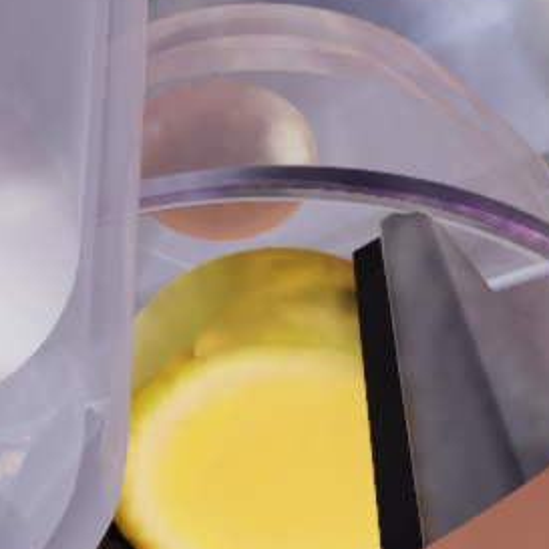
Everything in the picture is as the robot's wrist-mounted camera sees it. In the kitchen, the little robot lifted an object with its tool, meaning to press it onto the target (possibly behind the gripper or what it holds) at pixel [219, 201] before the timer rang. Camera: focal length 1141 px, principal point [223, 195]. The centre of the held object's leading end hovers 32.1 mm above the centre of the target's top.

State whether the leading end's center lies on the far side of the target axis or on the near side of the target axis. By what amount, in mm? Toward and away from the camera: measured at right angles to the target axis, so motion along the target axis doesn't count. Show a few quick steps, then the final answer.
Leading end at [272, 377], target at [219, 201]
Gap along the axis ≈ 32.1 mm
Pushed straight on, it lands at [263, 148]
Its miss has a component of 51.9 px to the near side
Scale that way ≈ 5.75 px/mm
Offset = 51.9 / 5.75 = 9.0 mm
=> 9.0 mm to the near side

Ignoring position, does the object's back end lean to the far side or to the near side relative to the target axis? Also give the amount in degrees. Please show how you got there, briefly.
Leading end at [272, 377]
10 mm back along its center line: [276, 449]
If it were straight, that would be at [275, 467]
The difference has a component of 14.6 px to the near side
At about 5.58 px/mm, that's 14.6 / 5.58 = 2.6 mm
Its back end leans asin(2.6 / 10) = 15° that way, so its leading end points to the far side
=> 15° to the near side

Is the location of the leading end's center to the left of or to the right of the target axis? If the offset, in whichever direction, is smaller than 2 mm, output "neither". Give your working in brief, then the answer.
Leading end at [272, 377], target at [219, 201]
Gap along the axis ≈ 32.1 mm
Pushed straight on, it lands at [263, 148]
Its miss has a component of 45.5 px right
Scale that way ≈ 8.28 px/mm
Offset = 45.5 / 8.28 = 5.5 mm
=> right

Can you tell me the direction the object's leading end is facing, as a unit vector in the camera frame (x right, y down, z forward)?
[-0.01, -0.53, 0.85]
